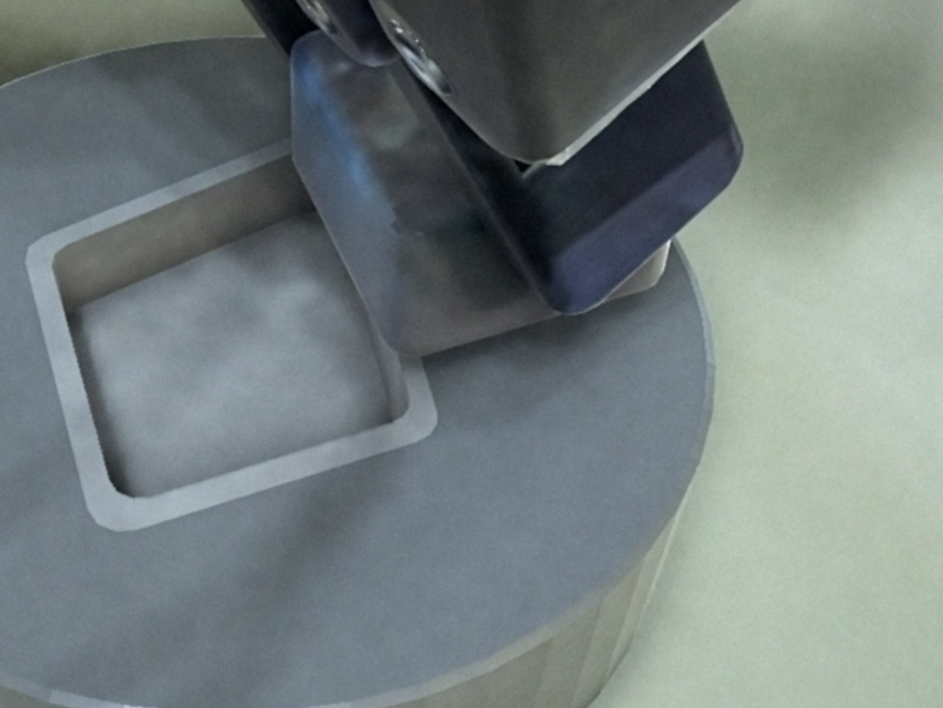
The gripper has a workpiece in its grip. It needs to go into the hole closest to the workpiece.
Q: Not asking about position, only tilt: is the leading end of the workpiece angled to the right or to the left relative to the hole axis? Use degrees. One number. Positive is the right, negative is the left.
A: 1
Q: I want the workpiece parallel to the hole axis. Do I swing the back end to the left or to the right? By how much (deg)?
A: 1° right
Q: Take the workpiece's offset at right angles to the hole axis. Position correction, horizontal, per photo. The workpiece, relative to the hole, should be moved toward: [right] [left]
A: Left
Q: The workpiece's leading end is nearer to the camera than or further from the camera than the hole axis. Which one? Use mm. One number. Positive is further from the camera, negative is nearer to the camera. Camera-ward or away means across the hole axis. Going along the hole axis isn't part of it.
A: 11.5
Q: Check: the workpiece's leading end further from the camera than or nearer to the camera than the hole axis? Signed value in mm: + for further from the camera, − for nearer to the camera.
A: 11.5
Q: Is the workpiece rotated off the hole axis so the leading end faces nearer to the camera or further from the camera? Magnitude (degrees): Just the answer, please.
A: 3° nearer
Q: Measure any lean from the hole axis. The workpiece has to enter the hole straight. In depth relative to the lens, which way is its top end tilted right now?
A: Away from the lens
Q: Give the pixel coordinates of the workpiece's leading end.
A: (476, 200)
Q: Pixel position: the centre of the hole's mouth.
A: (236, 303)
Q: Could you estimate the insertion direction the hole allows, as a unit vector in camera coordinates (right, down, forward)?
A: [0.02, 0.65, 0.76]
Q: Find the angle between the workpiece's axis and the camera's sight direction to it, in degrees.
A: 53
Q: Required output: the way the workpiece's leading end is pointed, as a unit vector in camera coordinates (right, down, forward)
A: [0.04, 0.69, 0.72]
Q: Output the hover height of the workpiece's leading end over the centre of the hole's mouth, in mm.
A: 5.5
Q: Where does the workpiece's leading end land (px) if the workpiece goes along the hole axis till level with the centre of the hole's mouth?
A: (471, 239)
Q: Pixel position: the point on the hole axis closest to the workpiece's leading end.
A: (235, 264)
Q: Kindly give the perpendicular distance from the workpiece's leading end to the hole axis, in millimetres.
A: 27.1
